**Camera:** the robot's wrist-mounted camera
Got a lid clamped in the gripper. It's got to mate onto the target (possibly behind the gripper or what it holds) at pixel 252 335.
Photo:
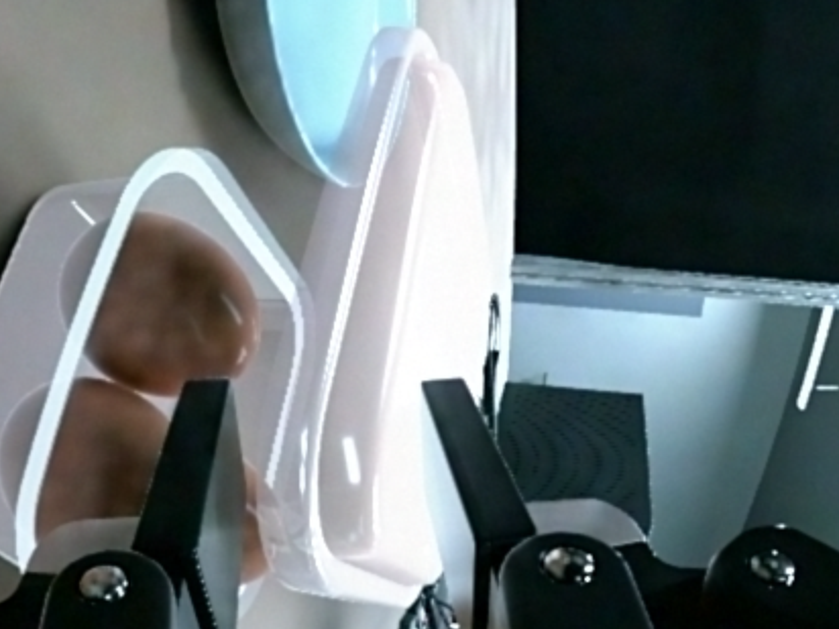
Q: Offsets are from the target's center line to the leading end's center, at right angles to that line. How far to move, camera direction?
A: 2.7 mm toward the camera.
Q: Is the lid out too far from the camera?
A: Yes
